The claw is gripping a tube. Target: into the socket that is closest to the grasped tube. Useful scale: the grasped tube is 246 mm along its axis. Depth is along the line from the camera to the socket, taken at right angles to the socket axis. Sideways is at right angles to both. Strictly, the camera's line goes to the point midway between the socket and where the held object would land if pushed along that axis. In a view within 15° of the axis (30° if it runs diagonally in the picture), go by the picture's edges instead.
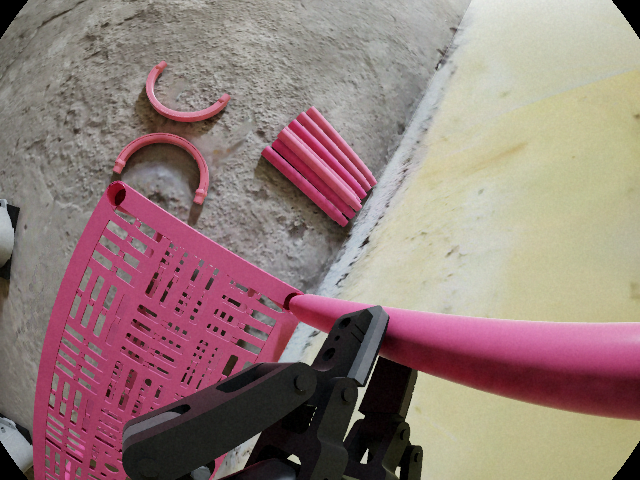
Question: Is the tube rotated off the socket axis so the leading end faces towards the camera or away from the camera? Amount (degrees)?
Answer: towards, 0.7 degrees
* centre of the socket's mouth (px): (294, 303)
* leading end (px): (298, 305)
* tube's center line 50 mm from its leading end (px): (320, 312)
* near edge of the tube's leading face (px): (290, 300)
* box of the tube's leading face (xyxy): [288, 295, 307, 314]
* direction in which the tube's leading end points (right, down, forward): [-0.42, 0.12, 0.90]
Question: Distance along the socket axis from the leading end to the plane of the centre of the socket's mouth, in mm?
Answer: Hard to tell at this size: about 0 to 24 mm. A closer look would help.
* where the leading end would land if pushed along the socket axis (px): (295, 303)
